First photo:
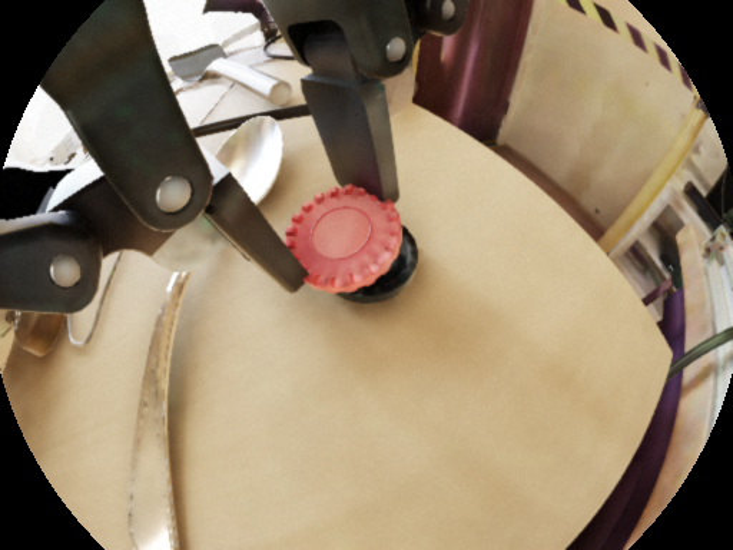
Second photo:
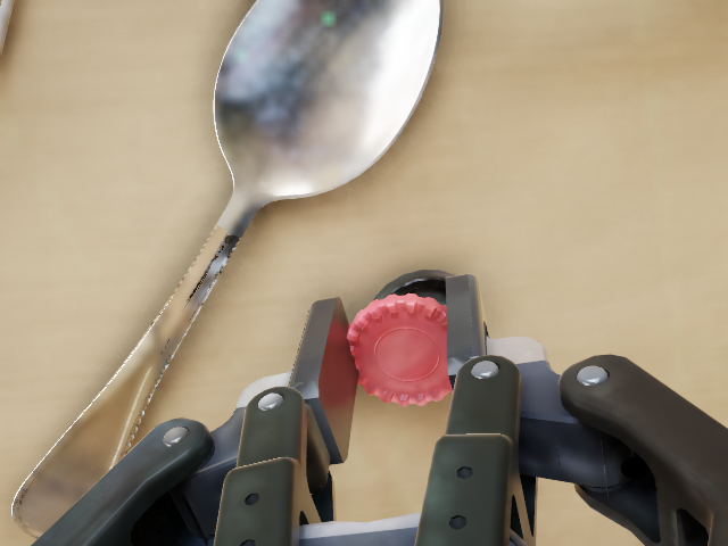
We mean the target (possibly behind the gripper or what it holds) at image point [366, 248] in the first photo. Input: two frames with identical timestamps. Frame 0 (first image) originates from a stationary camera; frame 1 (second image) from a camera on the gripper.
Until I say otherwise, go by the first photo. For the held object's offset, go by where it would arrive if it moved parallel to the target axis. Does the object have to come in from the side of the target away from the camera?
No
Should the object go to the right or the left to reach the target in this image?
The right
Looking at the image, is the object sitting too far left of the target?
Yes
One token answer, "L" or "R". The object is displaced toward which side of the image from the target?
L
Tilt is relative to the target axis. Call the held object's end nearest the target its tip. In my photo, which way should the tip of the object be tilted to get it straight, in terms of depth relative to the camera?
Toward the camera
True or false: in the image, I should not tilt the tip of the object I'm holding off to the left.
False
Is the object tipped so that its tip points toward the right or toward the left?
Its tip points toward the right.
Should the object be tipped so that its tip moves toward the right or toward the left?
Its tip should move toward the left.
